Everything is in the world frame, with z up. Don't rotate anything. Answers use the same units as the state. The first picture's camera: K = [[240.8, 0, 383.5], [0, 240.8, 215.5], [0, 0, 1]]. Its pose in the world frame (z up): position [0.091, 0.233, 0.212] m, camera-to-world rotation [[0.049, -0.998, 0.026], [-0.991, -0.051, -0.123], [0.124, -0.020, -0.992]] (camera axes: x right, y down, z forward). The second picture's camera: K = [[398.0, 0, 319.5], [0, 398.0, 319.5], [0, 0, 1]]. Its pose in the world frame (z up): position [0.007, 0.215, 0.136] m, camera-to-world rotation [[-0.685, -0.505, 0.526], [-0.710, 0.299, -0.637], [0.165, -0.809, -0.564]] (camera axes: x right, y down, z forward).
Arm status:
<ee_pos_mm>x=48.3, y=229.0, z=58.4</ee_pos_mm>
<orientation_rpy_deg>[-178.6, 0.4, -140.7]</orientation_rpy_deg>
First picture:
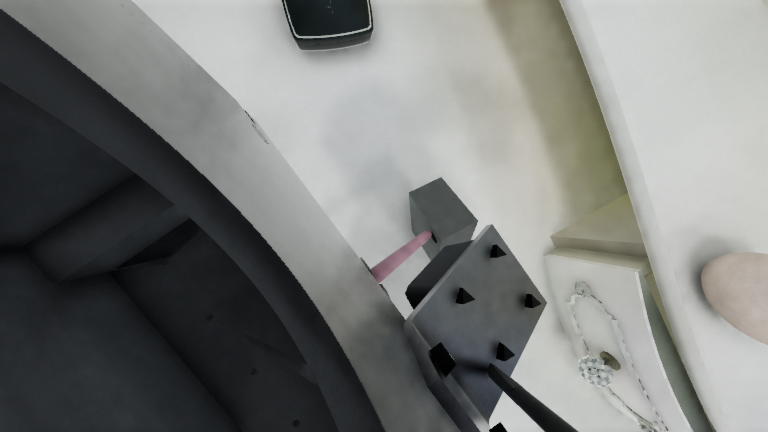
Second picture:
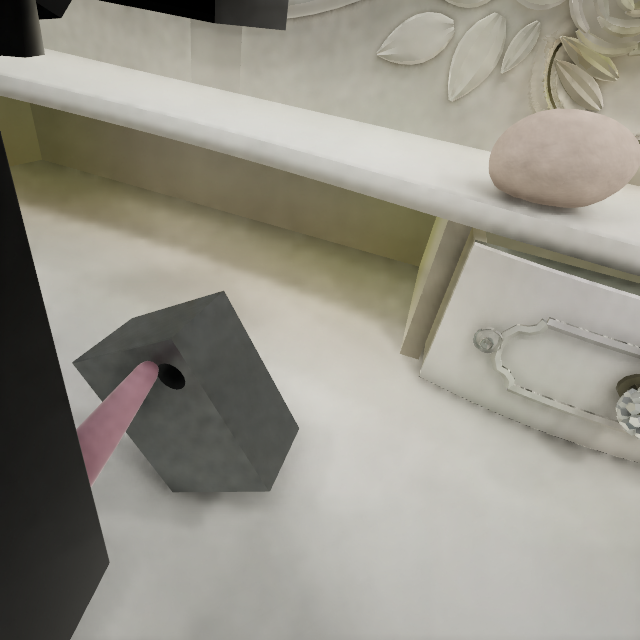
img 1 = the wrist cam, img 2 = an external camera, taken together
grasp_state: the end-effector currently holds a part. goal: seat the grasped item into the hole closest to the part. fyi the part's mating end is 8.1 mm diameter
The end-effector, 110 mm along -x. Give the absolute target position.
x=-61.7, y=229.0, z=58.4
